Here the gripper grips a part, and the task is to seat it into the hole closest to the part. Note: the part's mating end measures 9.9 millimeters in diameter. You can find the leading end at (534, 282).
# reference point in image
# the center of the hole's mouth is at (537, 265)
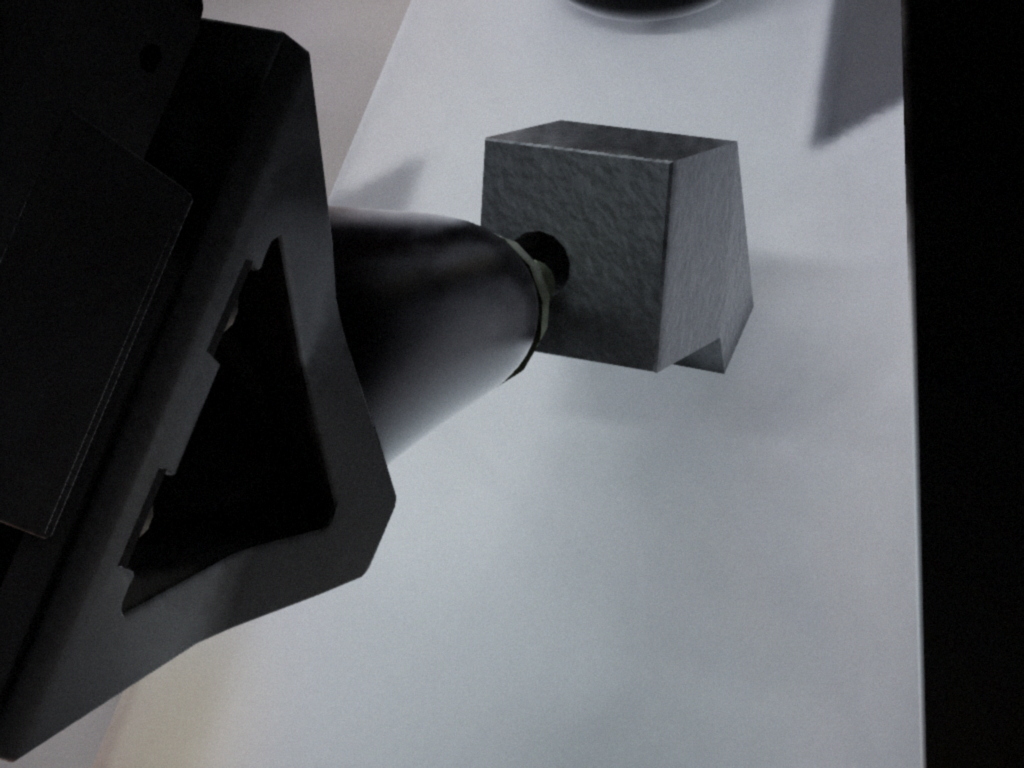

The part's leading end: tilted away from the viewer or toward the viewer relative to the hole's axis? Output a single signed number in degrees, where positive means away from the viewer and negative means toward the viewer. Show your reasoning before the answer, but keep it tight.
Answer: Leading end at (534, 282)
50 mm back along its center line: (394, 342)
If it were straight, that would be at (398, 336)
The difference has a component of 6.0 px away from the viewer
At about 5.5 px/mm, that's 6.0 / 5.5 = 1.1 mm
Its rear end leans asin(1.1 / 50) = 1° that way, so its leading end points toward the viewer
Answer: -1
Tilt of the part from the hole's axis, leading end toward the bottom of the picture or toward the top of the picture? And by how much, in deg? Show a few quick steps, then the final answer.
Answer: Leading end at (534, 282)
50 mm back along its center line: (394, 342)
If it were straight, that would be at (398, 336)
The difference has a component of 4.1 px toward the bottom of the picture
At about 6.44 px/mm, that's 4.1 / 6.44 = 0.6 mm
Its rear end leans asin(0.6 / 50) = 1° that way, so its leading end points toward the top of the picture
Answer: Up, 1°
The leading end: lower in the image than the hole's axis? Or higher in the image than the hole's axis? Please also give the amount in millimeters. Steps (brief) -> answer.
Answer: Leading end at (534, 282), hole at (537, 265)
Gap along the axis ≈ 1.5 mm
Pushed straight in, it lands at (537, 281)
Its miss has a component of 14.8 px toward the bottom of the picture
Scale that way ≈ 5.63 px/mm
Offset = 14.8 / 5.63 = 2.6 mm
Answer: Lower, 2.6 mm
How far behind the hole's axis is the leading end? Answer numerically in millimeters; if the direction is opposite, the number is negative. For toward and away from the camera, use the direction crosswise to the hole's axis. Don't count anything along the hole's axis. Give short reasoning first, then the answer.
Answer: Leading end at (534, 282), hole at (537, 265)
Gap along the axis ≈ 1.5 mm
Pushed straight in, it lands at (537, 281)
Its miss has a component of 5.9 px away from the viewer
Scale that way ≈ 5.02 px/mm
Offset = 5.9 / 5.02 = 1.2 mm
Answer: +1.2
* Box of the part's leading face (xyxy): [513, 259, 555, 305]
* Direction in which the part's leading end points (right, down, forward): [0.45, -0.23, 0.87]
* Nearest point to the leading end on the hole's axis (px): (534, 266)
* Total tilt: 1°
